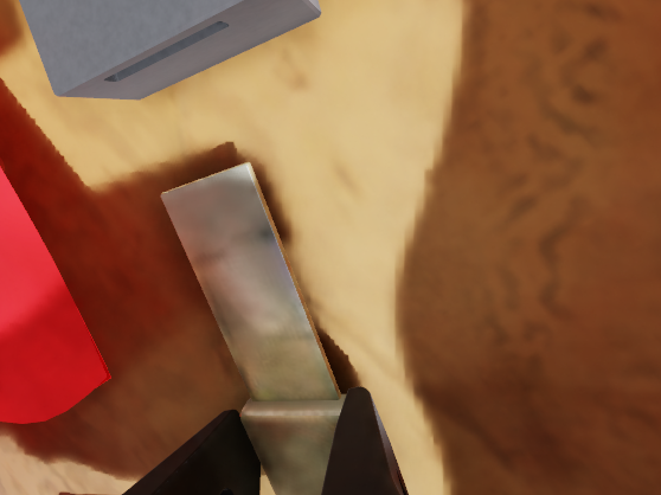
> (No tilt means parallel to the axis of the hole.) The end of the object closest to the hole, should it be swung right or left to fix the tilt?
It should be swung right.
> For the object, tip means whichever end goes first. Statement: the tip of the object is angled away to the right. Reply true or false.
false
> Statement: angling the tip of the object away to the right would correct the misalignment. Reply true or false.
true
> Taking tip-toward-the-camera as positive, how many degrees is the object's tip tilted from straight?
4.8 degrees
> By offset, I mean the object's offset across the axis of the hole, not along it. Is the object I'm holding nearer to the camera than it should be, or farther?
It's farther than it should be.
